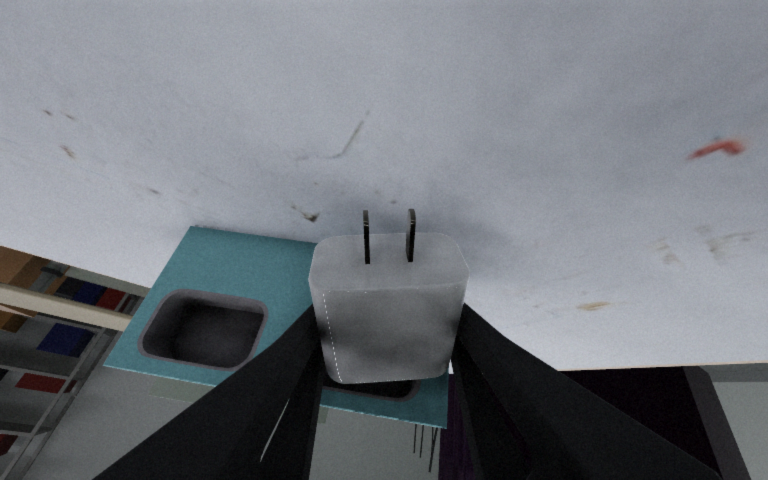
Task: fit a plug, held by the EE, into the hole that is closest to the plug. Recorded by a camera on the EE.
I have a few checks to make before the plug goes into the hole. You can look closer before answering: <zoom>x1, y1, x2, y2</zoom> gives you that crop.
<zoom>160, 100, 540, 480</zoom>
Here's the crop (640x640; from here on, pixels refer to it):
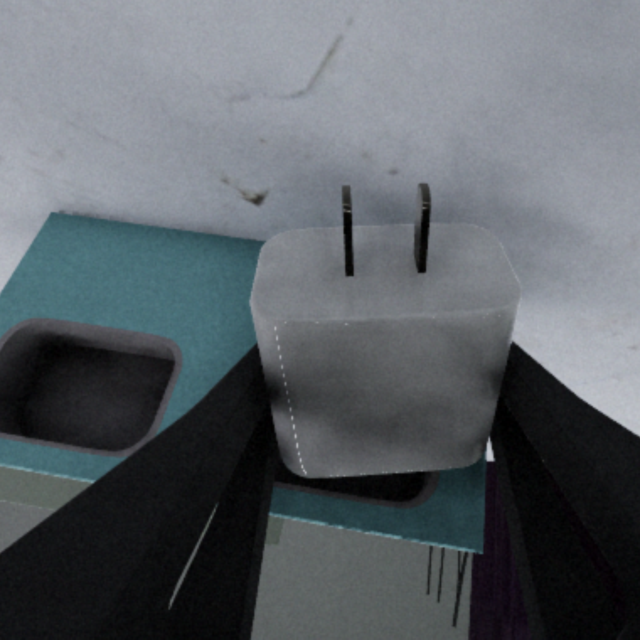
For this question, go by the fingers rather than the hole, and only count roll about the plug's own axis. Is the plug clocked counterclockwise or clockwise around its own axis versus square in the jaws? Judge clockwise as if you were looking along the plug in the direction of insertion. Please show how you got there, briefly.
Across its leading end, its midline runs from (284, 428) to (477, 416)
Square in the fingers, that would run from (285, 424) to (478, 420)
So it's rolled about 3° counterclockwise
Final answer: Counterclockwise
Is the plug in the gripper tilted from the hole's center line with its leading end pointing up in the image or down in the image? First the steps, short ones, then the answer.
Leading end at (382, 422)
50 mm back along its center line: (384, 258)
If it were straight, that would be at (386, 356)
The difference has a component of 107.0 px up in the image
At about 5.47 px/mm, that's 107.0 / 5.47 = 19.6 mm
Its rear end leans asin(19.6 / 50) = 23° that way, so its leading end points down in the image
Final answer: Down
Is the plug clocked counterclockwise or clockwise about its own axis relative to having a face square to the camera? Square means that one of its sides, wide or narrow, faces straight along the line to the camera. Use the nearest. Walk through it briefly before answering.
Across its leading end, its midline runs from (284, 428) to (477, 416)
Square to the camera, that would run from (286, 420) to (479, 424)
So it's rolled about 5° counterclockwise
Final answer: Counterclockwise
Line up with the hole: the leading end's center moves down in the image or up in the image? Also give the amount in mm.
0.5 mm up
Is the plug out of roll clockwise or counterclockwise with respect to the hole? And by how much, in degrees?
13° counterclockwise
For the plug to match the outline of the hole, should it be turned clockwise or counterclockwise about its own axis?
Clockwise
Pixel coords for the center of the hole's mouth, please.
(337, 425)
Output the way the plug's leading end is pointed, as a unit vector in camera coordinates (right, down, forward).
[0.00, 0.82, 0.57]
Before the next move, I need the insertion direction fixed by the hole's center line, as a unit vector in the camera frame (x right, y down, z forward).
[0.00, 0.53, 0.85]
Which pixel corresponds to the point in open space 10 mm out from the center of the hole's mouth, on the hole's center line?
(335, 417)
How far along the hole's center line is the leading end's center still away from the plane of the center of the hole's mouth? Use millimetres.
Can't tell exactly when looking along the axis: roughly 2 to 16 mm. A look from the side would settle it.
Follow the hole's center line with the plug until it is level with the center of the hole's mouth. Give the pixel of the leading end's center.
(382, 428)
